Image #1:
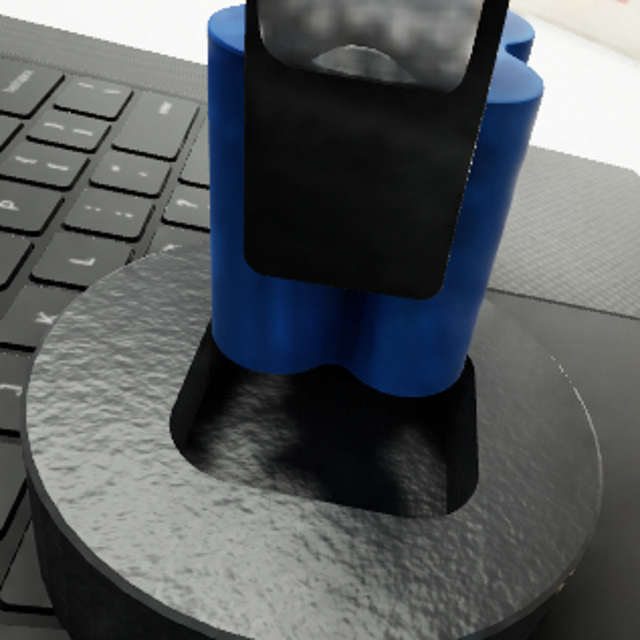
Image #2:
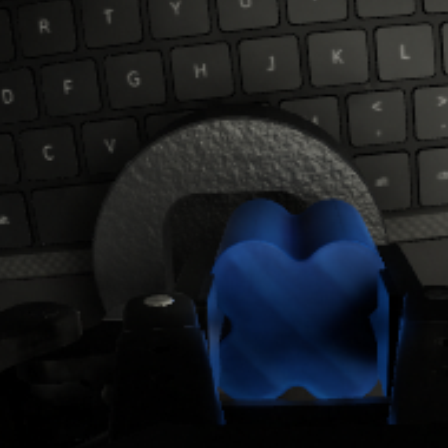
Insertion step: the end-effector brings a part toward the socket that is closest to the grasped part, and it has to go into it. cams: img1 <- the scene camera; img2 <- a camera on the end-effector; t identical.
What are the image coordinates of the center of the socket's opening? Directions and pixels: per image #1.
(339, 389)

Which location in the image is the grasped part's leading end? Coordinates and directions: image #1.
(348, 307)

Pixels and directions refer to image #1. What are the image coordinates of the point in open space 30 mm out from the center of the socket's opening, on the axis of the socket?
(386, 201)

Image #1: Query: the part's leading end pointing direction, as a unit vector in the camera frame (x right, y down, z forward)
[-0.17, 0.73, 0.66]

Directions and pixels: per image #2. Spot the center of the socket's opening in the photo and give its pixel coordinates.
(240, 266)

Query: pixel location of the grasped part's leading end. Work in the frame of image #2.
(295, 266)

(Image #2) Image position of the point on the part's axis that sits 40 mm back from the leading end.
(299, 322)

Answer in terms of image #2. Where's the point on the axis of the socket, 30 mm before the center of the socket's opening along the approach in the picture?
(236, 315)

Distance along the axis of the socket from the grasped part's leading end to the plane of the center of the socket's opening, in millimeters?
3.9 mm

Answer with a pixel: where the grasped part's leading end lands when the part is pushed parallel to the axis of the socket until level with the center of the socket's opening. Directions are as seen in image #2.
(294, 261)

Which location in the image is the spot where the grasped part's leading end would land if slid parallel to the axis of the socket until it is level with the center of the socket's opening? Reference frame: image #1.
(343, 327)

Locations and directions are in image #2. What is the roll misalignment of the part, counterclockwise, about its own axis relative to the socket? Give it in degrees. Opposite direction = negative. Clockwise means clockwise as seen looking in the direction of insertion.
-1

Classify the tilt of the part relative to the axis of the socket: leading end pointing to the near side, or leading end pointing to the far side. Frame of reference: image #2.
Far side

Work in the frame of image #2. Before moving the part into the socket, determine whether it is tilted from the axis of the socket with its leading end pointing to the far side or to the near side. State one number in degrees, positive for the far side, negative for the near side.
+5

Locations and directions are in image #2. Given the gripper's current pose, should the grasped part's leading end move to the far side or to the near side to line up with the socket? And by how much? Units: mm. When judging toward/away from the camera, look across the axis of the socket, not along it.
Far side, 1.1 mm

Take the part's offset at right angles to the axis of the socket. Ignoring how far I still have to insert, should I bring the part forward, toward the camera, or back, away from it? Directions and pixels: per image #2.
I should bring it back.

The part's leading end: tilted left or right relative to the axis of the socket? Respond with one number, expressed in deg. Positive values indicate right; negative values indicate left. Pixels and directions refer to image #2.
+1
